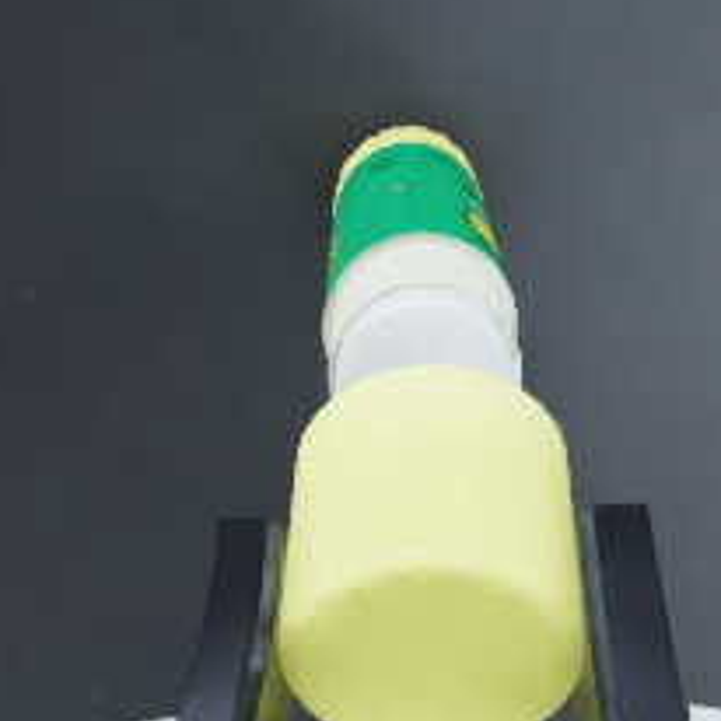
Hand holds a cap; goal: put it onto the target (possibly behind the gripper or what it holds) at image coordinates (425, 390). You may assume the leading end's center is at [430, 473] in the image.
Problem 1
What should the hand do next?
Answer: Tilt the cap's back end 4° right and 16° closer to the camera, pivoting on its leading end. Move the cap 1.6 mm farther from the camera. Then push it straight on.
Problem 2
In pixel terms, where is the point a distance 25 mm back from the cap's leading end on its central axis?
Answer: [430, 636]
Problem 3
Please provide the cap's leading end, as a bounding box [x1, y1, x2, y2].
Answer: [297, 364, 566, 565]
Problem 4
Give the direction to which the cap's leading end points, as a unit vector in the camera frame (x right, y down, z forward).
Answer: [0.07, -0.73, 0.68]
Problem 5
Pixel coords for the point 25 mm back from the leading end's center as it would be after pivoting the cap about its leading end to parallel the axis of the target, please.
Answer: [441, 581]
